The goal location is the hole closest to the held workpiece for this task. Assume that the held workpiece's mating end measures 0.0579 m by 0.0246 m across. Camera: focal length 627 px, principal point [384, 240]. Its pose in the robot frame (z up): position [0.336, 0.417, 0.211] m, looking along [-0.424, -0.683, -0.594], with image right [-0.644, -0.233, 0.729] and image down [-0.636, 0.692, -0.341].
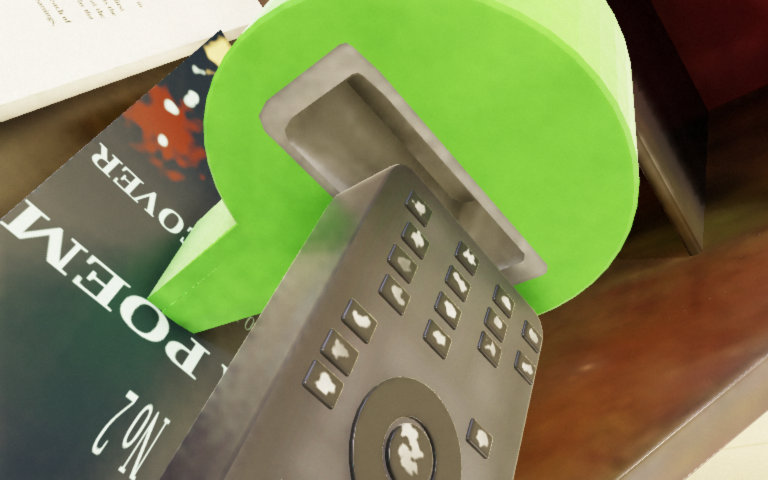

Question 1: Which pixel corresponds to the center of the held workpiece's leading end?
[442, 257]
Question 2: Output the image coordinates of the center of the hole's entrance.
[406, 196]
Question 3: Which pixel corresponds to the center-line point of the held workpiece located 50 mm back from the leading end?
[370, 442]
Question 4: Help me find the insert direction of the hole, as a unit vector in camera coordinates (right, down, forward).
[0.23, -0.69, 0.68]
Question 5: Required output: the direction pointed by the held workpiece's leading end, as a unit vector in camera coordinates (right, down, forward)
[0.33, -0.67, 0.66]
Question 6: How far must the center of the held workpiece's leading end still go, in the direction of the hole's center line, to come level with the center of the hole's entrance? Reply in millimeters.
2.4 mm
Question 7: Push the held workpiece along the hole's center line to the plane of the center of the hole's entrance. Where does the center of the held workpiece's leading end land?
[444, 250]
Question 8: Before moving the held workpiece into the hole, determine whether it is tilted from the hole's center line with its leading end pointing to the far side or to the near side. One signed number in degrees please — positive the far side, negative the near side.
-0.9
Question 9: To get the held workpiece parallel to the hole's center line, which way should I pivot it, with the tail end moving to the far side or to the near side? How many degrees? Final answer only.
Near side, 0.9°
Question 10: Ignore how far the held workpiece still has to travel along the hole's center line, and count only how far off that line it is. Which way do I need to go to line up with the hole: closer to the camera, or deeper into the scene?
Closer to the camera.
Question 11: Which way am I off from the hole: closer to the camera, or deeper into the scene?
Deeper into the scene.
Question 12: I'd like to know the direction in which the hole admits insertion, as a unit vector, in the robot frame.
[0.00, -1.00, 0.00]
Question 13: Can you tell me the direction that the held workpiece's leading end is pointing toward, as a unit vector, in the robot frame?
[-0.07, -0.99, 0.08]
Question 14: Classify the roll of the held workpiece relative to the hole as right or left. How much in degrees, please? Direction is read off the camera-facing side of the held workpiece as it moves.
Left, 0.6°
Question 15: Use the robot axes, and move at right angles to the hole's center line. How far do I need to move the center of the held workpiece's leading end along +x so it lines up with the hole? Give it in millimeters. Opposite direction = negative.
18.0
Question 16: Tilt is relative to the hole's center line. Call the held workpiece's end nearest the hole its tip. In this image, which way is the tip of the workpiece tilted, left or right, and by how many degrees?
Right, 5.8 degrees
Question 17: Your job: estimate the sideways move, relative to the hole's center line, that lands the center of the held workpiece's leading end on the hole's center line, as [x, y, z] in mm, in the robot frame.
[18.0, 0.0, 2.8]
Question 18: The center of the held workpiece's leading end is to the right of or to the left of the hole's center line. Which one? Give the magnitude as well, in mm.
Right, 11.9 mm
